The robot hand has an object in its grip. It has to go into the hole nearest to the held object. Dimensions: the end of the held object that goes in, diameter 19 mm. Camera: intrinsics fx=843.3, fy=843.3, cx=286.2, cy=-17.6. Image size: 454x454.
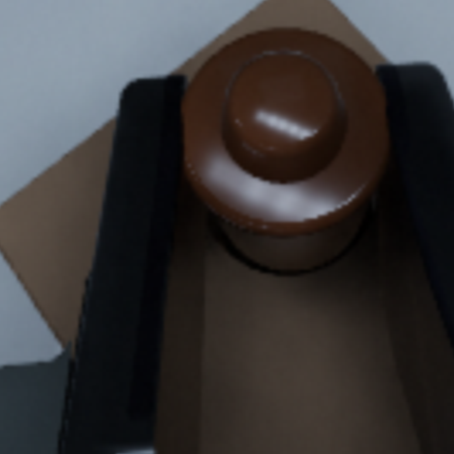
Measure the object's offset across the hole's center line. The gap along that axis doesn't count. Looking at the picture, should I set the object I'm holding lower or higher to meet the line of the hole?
higher

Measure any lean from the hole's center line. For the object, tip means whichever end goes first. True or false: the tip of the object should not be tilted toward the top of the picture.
False

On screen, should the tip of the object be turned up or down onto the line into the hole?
up

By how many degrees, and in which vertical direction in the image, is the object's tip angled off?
3° down

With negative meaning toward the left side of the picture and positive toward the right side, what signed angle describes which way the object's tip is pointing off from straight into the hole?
-2°

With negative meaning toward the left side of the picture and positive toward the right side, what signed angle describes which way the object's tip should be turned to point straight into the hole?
+2°

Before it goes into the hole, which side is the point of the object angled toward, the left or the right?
It's angled toward the left.
